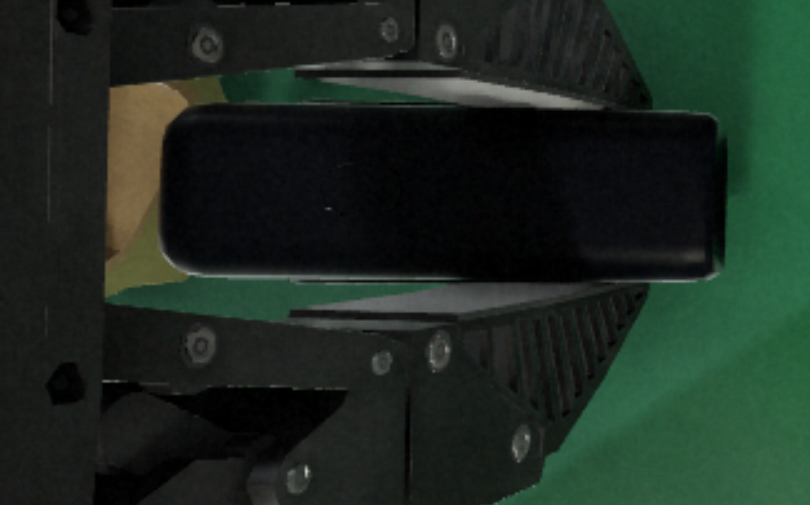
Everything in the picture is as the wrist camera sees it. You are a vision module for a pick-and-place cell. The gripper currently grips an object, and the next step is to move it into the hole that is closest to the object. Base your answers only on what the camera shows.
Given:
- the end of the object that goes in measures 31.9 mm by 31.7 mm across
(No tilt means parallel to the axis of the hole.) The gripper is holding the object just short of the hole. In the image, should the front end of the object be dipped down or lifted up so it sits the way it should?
up
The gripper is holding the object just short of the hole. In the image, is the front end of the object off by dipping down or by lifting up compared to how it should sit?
down
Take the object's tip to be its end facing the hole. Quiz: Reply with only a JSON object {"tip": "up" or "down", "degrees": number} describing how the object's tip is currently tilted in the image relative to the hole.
{"tip": "down", "degrees": 17}
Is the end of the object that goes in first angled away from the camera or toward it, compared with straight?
away
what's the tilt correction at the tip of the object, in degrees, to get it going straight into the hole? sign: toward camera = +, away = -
+5°
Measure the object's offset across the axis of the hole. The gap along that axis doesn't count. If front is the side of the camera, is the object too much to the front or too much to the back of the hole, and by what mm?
Too much to the back, 9.5 mm.
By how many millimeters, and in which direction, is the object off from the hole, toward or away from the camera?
9.5 mm away from the camera
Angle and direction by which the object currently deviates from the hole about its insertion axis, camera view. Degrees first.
9° counterclockwise
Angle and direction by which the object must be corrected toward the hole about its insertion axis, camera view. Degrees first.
9° clockwise
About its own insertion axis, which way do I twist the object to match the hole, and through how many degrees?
Clockwise, through 9 degrees.
